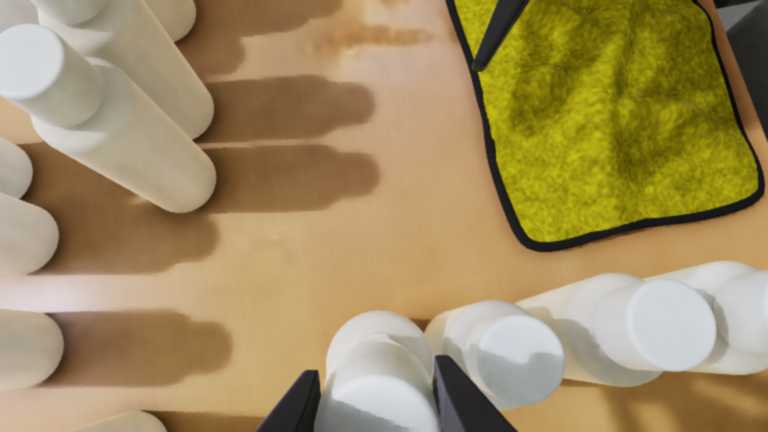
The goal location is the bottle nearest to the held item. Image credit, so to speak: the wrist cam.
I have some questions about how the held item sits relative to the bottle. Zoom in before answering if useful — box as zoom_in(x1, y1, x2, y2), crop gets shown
zoom_in(300, 282, 450, 432)
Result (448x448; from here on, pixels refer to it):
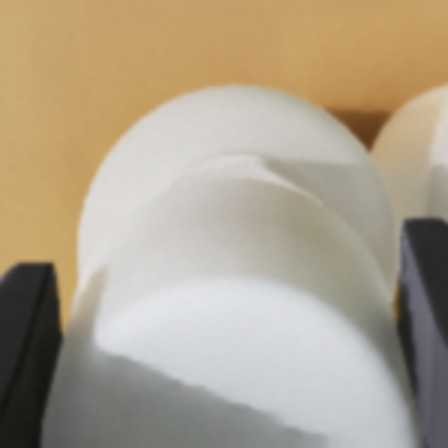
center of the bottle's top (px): [237, 270]
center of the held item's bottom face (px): [232, 336]
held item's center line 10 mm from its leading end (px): [231, 390]
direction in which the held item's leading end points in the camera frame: [-0.01, -0.04, 1.00]
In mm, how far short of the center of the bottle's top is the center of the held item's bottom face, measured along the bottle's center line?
Can't tell exactly when looking along the axis: about 23 to 39 mm. A side view would help.
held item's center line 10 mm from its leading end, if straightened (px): [230, 353]
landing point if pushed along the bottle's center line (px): [234, 303]
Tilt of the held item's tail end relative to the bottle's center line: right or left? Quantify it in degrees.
0°
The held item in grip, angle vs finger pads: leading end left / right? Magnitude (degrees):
0°
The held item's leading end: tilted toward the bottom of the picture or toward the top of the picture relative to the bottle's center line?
up
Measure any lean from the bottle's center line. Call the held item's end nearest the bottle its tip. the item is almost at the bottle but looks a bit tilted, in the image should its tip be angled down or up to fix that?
its tip should be angled down.
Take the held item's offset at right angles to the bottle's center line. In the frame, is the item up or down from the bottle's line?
It's down from the line in the frame.
